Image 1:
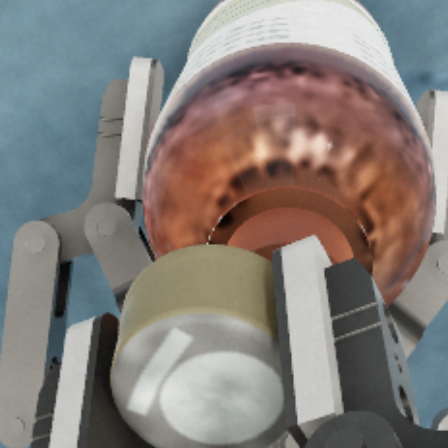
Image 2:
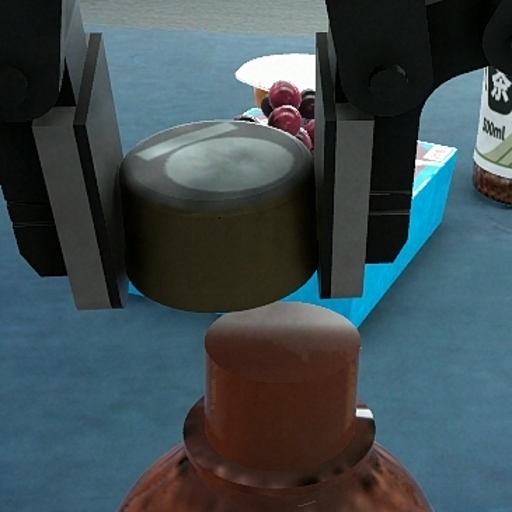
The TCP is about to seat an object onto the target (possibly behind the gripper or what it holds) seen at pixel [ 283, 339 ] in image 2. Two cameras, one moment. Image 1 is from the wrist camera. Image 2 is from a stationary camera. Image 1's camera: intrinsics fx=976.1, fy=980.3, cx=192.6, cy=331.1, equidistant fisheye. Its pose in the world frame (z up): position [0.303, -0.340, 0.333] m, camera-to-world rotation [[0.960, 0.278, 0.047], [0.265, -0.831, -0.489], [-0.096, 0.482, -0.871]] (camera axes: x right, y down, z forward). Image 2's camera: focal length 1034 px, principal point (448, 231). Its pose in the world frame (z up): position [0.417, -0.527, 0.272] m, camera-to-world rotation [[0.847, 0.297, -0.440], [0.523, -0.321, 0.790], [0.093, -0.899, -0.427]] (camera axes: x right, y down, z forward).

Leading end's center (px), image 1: (215, 325)
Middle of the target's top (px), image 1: (287, 309)
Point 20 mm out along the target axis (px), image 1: (286, 368)
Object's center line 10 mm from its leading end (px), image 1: (210, 362)
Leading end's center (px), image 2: (224, 257)
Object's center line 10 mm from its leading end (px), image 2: (220, 204)
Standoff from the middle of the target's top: 11 mm
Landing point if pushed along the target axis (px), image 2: (224, 317)
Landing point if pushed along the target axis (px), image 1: (220, 294)
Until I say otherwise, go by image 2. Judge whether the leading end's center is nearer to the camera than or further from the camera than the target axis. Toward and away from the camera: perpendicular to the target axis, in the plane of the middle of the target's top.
Further
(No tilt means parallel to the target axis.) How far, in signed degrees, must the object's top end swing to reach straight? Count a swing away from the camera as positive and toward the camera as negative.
+6°
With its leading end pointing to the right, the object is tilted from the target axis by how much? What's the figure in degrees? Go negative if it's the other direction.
3
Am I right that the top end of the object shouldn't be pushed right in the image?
No
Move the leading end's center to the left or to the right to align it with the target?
Right
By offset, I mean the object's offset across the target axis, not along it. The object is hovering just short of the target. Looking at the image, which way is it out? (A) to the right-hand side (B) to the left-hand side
B
